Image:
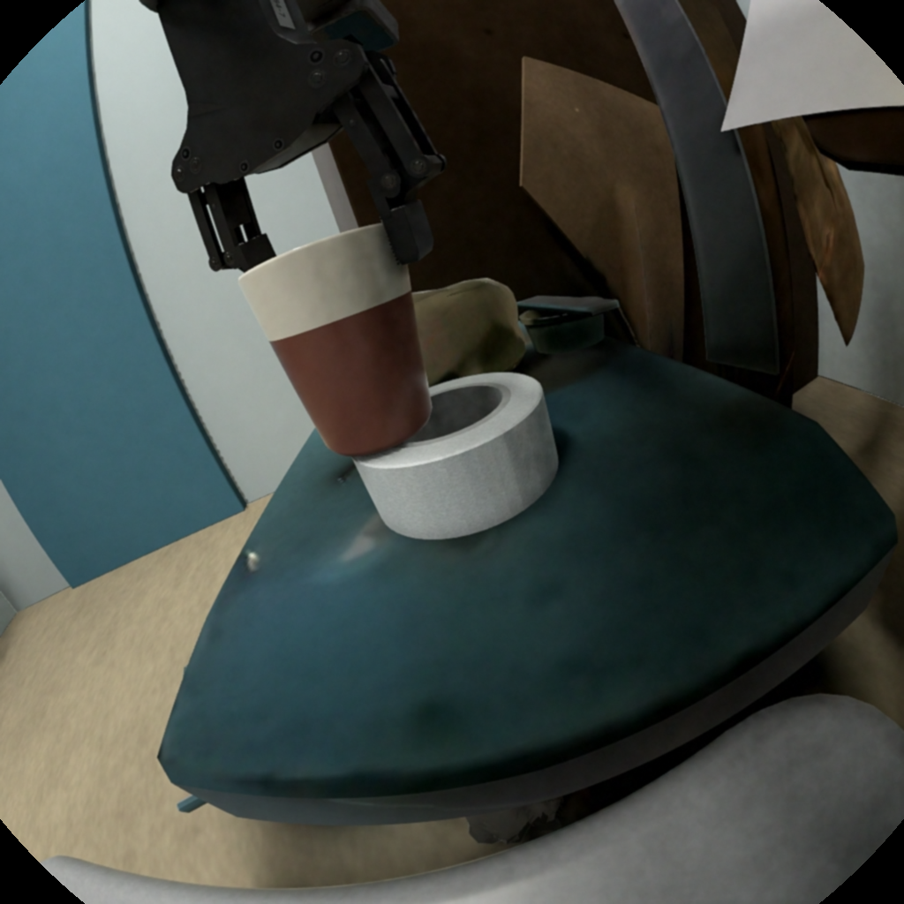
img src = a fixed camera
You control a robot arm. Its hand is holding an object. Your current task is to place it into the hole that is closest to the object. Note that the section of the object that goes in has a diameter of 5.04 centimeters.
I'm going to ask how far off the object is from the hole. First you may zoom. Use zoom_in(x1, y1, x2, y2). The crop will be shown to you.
zoom_in(220, 270, 570, 620)
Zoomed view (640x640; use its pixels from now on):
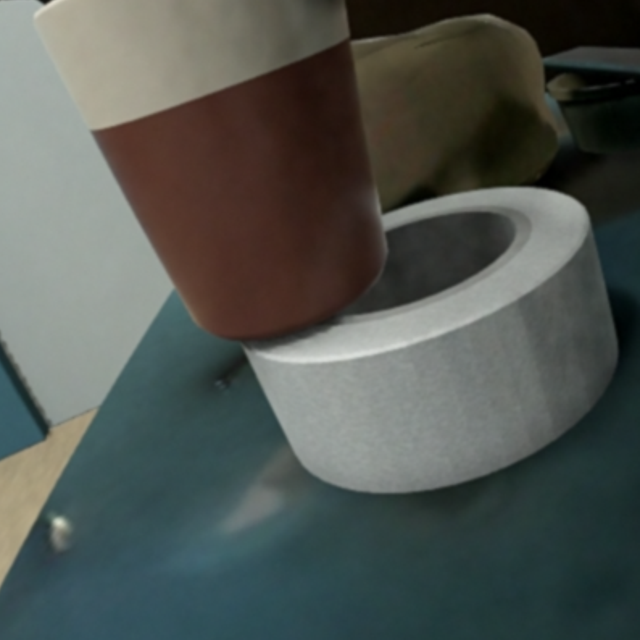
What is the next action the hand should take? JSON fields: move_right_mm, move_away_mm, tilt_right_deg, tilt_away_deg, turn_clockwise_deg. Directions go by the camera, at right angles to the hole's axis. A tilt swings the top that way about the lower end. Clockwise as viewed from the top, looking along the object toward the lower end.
{"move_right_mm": 26.7, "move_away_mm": 1.4, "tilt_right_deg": -3, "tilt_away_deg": 4, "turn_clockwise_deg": 0}
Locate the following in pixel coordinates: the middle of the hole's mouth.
x=407, y=258
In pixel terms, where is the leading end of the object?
x=292, y=289
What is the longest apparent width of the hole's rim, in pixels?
227
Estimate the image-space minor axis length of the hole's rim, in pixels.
77
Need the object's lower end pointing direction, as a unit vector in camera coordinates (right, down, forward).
[0.25, 0.84, 0.48]
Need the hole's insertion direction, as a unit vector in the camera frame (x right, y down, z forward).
[0.31, 0.85, 0.43]
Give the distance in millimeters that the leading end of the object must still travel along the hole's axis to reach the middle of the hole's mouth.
3.5 mm
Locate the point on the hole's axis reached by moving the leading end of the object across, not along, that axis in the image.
x=402, y=244
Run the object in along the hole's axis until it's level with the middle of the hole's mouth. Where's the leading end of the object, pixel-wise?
x=298, y=303
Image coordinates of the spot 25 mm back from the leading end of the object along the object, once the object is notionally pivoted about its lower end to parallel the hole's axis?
x=250, y=187
